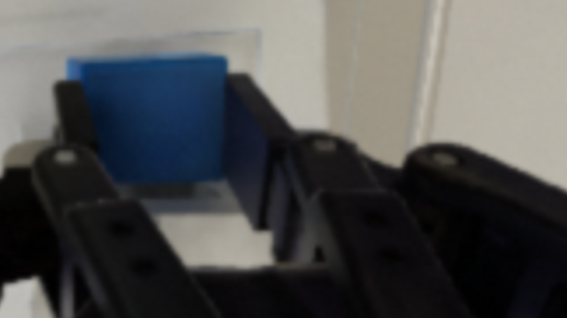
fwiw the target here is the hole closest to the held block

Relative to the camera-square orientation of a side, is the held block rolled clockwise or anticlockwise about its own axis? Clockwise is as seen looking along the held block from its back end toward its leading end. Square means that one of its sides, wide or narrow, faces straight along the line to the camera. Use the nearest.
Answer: Anticlockwise

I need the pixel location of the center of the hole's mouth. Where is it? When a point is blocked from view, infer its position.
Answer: (140, 188)

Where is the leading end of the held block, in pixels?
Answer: (143, 175)

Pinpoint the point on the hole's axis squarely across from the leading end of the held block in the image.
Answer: (141, 173)

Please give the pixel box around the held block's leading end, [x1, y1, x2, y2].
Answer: [67, 165, 225, 187]

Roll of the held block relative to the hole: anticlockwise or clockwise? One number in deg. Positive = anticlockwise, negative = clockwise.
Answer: -0.4

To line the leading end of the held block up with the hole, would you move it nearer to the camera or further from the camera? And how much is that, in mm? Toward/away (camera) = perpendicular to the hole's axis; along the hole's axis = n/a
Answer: Can't tell exactly from this view: probably between 5.0 mm nearer and 8.0 mm further. I'd look again from closer, or from another side.

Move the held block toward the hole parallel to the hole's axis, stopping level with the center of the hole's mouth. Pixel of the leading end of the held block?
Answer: (142, 190)
